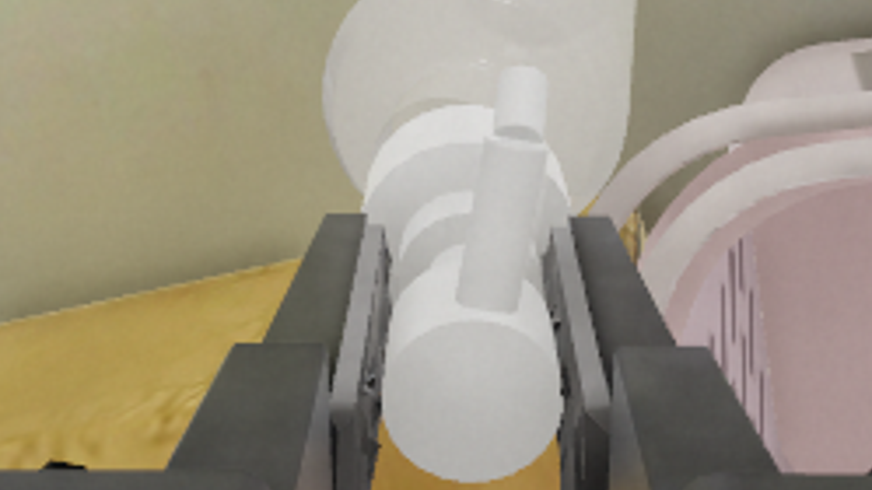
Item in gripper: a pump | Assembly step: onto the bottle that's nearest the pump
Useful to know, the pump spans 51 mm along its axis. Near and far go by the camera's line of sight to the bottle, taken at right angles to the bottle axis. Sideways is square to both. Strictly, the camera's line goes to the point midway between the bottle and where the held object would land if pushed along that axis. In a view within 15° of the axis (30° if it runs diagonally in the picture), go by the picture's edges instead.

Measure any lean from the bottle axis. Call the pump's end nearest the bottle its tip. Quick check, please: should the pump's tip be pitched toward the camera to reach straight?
Yes

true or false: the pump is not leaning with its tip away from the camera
false

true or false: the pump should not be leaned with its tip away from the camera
true

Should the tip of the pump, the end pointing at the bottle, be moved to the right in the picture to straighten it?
Yes

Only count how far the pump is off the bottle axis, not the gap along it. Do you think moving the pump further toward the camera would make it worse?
No

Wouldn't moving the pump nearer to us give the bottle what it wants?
Yes

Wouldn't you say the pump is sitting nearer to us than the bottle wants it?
No

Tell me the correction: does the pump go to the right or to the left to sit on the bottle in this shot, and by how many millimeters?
To the left, 4.0 millimeters

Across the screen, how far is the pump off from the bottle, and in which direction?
4.0 mm to the right

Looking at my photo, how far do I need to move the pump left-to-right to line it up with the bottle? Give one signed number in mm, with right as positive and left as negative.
-4.0 mm
